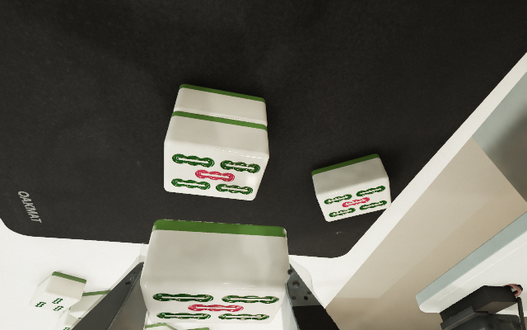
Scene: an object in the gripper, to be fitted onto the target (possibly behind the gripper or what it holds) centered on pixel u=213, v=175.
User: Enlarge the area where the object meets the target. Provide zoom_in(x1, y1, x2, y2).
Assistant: zoom_in(10, 30, 310, 330)
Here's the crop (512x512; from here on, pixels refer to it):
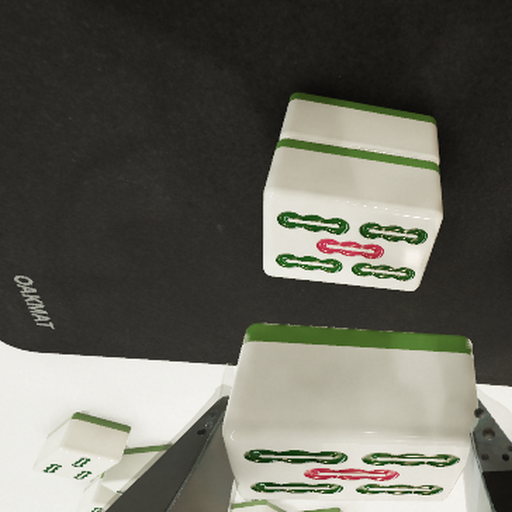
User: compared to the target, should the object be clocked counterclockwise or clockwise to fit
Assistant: clockwise
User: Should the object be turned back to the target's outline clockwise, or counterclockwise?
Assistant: clockwise
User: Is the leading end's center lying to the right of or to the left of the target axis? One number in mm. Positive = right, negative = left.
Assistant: 4.3
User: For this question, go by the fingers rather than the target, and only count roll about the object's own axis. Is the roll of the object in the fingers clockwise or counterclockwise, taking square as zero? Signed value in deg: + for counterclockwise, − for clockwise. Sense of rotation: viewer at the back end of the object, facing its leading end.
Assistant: -8
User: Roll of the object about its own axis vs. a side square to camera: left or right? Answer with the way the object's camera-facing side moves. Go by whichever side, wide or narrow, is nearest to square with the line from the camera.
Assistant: right
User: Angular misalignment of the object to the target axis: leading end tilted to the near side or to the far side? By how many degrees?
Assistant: far side, 1°
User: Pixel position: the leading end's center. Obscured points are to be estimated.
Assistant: [357, 369]
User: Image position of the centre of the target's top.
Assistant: [348, 249]
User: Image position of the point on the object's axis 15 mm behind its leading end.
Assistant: [352, 438]
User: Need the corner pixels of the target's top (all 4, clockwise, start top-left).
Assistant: [264, 190], [444, 218], [414, 295], [261, 277]
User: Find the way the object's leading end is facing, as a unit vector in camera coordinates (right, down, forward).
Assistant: [-0.04, -0.72, 0.70]
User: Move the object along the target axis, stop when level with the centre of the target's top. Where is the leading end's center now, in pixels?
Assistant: [365, 249]
